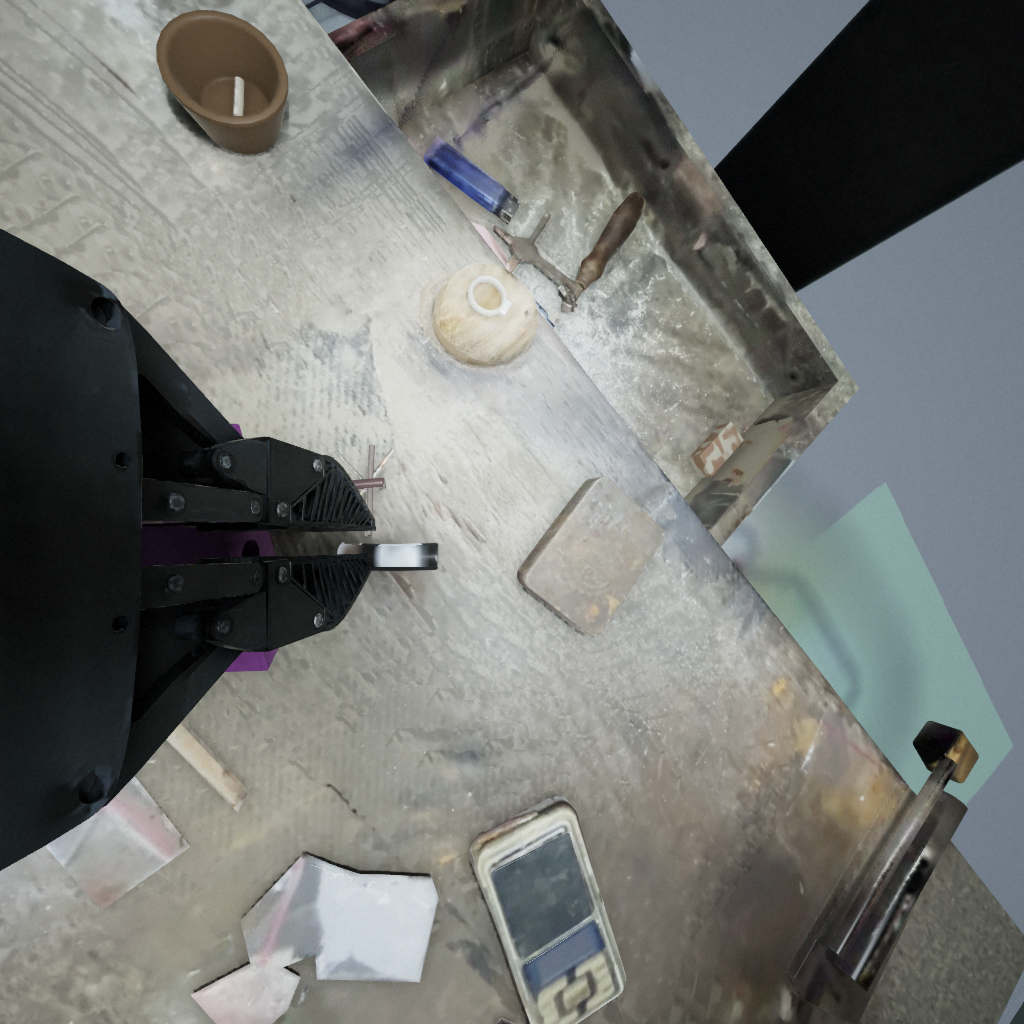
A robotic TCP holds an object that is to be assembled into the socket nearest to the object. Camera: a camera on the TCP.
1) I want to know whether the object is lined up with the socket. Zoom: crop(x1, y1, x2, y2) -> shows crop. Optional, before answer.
crop(160, 400, 490, 730)
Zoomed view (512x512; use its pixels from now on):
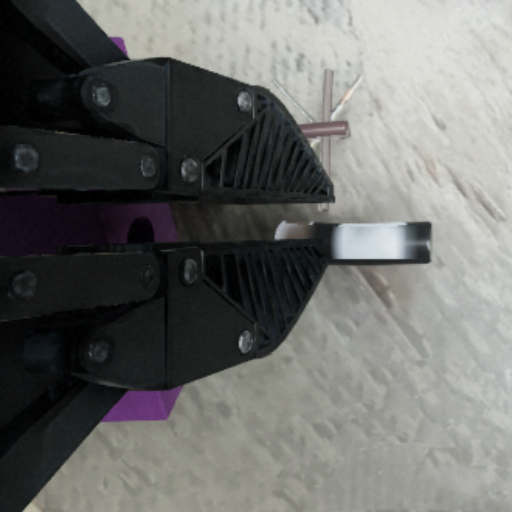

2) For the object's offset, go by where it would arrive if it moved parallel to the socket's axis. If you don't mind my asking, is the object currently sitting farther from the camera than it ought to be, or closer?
farther

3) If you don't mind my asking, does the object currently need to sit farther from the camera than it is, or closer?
closer

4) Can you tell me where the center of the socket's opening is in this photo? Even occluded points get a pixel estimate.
(141, 242)

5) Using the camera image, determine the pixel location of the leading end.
(279, 242)

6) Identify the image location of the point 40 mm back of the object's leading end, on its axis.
(431, 242)

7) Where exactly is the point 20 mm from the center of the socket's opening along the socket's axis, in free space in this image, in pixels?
(223, 242)

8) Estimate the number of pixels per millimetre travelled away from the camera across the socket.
1.9

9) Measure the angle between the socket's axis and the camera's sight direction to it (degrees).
65.6°

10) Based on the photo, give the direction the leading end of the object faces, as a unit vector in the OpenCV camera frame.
[-1.00, -0.01, -0.03]

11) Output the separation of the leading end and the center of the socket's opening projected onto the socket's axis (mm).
32.3 mm

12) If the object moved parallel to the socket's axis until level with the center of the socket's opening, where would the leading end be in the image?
(151, 243)
